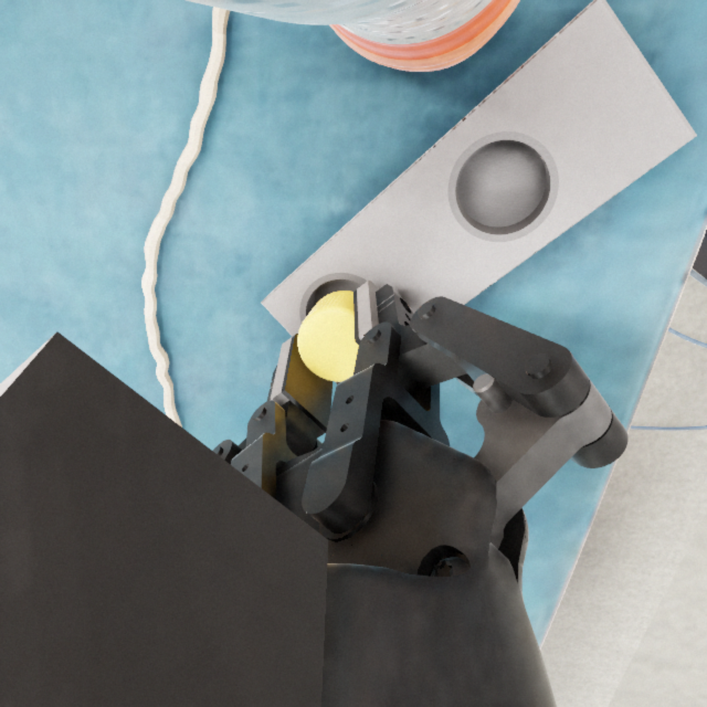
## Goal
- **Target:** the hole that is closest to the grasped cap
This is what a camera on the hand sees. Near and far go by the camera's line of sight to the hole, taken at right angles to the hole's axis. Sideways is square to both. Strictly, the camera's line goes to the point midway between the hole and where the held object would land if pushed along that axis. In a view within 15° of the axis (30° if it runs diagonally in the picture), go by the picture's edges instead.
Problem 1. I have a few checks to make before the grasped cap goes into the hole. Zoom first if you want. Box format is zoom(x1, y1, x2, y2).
zoom(270, 260, 430, 420)
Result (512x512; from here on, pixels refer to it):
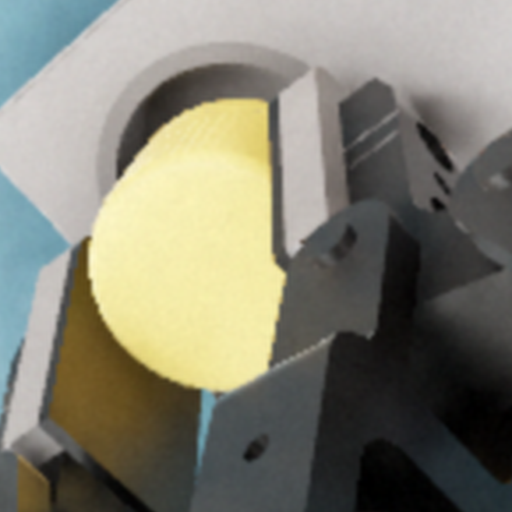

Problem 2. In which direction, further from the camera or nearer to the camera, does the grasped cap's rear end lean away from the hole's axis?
Nearer

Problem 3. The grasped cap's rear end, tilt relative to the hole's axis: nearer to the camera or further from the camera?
Nearer

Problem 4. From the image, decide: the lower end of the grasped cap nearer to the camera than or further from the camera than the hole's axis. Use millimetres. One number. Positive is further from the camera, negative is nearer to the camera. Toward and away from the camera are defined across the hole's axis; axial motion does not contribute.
2.0

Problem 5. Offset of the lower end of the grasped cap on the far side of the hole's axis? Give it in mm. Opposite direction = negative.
2.0

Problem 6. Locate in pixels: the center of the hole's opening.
(236, 183)

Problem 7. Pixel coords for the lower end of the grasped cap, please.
(245, 218)

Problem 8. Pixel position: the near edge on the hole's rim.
(295, 81)

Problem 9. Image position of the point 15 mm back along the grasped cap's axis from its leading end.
(221, 260)

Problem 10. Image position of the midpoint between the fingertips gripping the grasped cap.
(234, 251)

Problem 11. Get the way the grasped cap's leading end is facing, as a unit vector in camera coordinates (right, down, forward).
[0.17, -0.36, 0.92]

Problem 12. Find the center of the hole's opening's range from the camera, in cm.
21.2 cm

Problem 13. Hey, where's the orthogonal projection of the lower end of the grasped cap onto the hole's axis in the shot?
(231, 192)

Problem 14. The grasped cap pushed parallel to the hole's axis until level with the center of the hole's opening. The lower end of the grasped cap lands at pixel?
(251, 208)

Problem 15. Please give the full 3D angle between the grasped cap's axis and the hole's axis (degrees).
4
